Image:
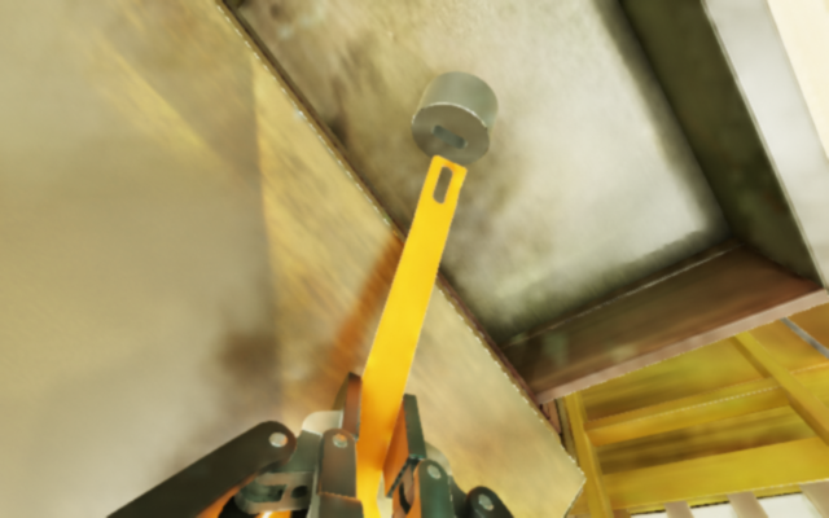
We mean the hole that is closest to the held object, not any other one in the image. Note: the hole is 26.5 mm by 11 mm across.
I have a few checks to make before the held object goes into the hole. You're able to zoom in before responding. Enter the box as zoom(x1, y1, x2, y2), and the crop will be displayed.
zoom(320, 50, 550, 280)
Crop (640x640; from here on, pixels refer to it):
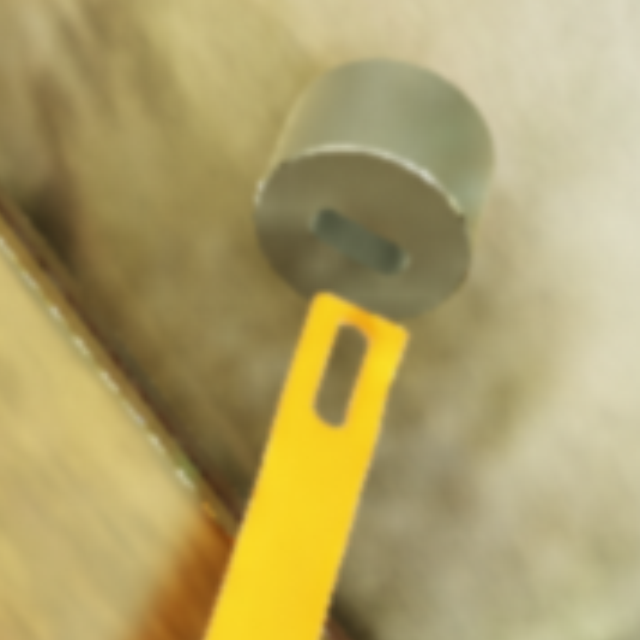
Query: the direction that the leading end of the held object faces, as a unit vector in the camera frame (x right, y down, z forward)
[0.28, -0.87, 0.41]
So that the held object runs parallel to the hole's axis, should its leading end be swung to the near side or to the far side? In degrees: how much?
1 deg to the near side
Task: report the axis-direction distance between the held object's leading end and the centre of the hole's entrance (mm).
35
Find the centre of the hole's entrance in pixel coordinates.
[359, 243]
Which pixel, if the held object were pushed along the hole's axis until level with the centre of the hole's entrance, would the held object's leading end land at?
[398, 201]
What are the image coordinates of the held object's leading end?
[361, 314]
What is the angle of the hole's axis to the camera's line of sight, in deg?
46
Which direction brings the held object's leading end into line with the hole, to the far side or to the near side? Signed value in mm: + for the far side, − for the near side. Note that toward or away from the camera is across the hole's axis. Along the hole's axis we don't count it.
17
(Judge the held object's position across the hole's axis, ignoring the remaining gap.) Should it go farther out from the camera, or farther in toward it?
Farther out from the camera, 17 mm.
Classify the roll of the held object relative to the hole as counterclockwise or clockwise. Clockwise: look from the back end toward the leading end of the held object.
Counterclockwise
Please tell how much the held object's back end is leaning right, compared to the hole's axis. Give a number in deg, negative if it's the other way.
1
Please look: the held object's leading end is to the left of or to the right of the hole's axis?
Right
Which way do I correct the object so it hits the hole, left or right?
left
